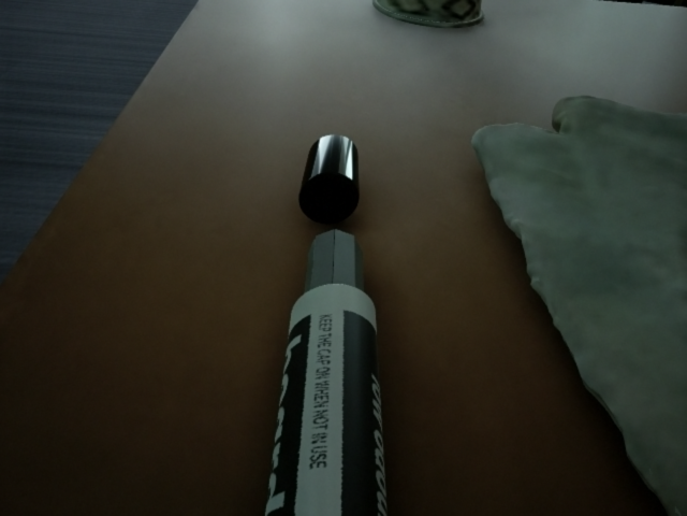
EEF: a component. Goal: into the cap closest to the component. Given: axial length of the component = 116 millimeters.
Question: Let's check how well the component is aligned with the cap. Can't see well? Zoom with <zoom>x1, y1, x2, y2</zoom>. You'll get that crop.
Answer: <zoom>220, 110, 510, 400</zoom>
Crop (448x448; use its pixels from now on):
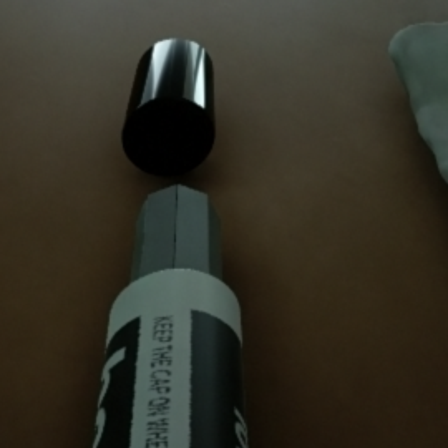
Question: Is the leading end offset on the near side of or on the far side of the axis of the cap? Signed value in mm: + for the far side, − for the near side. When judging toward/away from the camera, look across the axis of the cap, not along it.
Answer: +1.7
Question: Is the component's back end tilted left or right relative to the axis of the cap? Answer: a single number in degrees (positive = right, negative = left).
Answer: +1.2
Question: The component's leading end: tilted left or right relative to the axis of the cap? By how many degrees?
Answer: left, 1.2 deg
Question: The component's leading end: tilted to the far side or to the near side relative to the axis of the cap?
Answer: far side
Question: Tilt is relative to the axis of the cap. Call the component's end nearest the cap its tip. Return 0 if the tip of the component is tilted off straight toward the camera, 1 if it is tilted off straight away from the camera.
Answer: 1
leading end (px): [178, 219]
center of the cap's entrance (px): [168, 139]
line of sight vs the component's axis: 33.9 deg
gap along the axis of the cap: 21.0 mm
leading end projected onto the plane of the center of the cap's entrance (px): [183, 148]
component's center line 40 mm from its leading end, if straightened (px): [163, 417]
